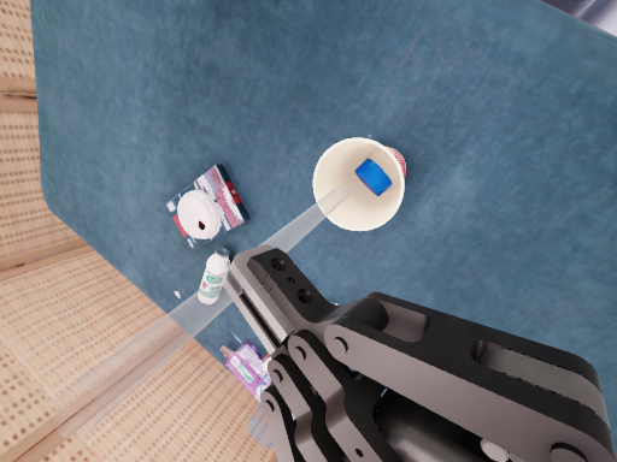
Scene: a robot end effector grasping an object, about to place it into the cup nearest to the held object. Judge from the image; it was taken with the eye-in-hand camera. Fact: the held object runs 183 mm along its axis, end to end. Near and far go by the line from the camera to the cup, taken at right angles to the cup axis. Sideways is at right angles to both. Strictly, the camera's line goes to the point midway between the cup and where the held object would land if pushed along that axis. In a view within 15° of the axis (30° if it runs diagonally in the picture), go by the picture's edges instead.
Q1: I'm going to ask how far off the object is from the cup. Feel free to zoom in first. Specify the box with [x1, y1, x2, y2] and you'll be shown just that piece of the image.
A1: [250, 110, 430, 290]
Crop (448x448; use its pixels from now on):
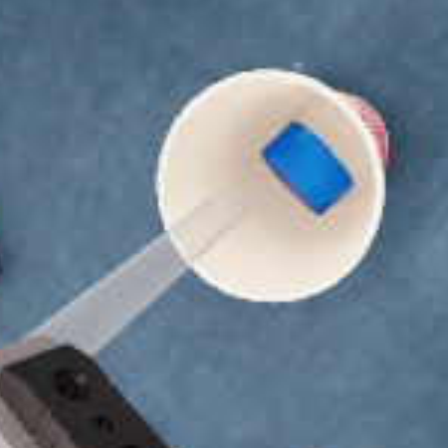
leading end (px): (229, 206)
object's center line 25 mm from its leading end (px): (198, 232)
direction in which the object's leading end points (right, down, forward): [0.45, -0.40, 0.80]
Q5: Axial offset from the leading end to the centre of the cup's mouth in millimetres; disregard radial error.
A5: Hard to tell from this far: about 17 to 42 mm. A closer look would help.
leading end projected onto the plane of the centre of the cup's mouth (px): (258, 189)
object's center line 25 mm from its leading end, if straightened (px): (199, 224)
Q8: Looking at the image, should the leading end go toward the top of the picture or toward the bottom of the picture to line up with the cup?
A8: down
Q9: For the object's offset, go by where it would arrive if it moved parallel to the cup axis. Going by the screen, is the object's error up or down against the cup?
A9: The error is up on the screen.
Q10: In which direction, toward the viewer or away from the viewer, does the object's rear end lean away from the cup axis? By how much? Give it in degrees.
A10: 4° away
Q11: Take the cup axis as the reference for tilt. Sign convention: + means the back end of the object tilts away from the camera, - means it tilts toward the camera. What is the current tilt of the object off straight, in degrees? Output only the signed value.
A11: +4
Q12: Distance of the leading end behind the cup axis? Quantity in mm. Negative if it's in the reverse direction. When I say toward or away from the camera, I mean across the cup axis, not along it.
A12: +0.5
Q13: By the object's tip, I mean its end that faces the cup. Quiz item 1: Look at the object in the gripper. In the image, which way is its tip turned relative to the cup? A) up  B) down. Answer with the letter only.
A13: A
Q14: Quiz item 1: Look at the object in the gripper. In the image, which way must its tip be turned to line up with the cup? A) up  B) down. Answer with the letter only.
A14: B
